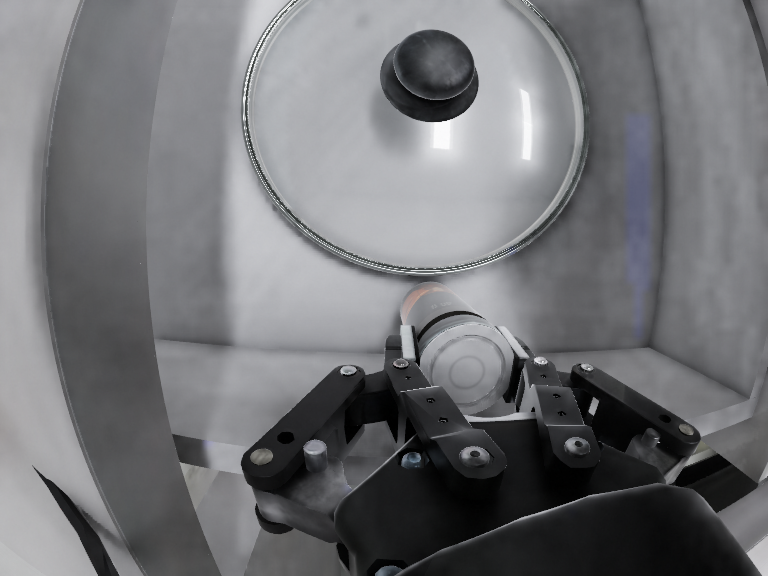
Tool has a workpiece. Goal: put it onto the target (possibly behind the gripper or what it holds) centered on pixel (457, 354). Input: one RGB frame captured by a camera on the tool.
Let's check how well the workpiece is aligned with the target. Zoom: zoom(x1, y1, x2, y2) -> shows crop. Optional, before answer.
zoom(390, 270, 570, 450)
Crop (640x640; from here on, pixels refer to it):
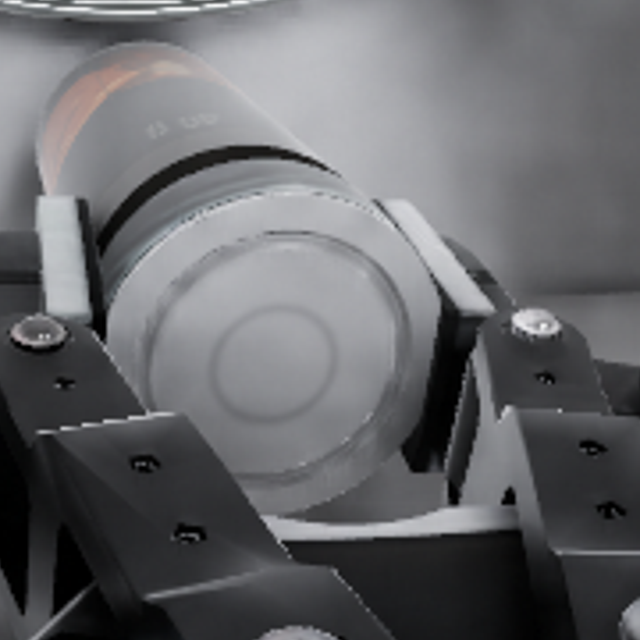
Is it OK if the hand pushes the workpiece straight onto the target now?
Not yet. Swing the workpiece's back end 3° toward the top of the picture, pivoting on its leading end. Then guide it straight on.
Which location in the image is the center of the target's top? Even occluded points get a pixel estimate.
(239, 300)
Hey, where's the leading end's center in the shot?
(250, 319)
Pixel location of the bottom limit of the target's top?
(229, 443)
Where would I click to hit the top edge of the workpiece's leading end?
(262, 158)
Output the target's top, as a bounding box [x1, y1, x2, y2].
[82, 143, 389, 443]
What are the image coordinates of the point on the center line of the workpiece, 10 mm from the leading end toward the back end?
(268, 355)
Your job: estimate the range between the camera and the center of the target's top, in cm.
16.0 cm
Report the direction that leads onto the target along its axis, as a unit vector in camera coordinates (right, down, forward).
[-0.02, -0.17, 0.99]
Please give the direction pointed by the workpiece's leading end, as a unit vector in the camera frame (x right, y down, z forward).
[-0.01, -0.22, 0.98]
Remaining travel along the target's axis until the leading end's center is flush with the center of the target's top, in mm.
7.5 mm
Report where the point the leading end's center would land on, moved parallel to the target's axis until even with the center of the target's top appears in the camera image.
(237, 298)
